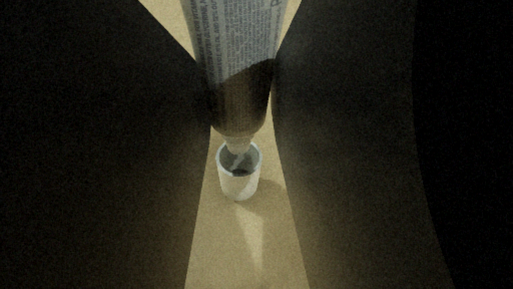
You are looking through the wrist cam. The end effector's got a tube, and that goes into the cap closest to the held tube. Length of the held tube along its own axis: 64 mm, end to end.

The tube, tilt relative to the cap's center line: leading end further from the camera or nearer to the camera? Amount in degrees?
Further, 1°
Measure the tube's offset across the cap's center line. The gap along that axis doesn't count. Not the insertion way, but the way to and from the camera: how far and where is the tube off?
1.8 mm too far from the camera
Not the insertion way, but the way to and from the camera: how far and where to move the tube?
1.8 mm closer to the camera
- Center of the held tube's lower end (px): (238, 146)
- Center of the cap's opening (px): (239, 156)
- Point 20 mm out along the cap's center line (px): (239, 116)
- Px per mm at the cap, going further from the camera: 2.6
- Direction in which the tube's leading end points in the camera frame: [-0.04, 0.56, 0.83]
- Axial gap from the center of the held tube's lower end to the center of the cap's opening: 2.9 mm
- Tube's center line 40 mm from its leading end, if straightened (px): (239, 38)
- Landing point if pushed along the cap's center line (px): (238, 152)
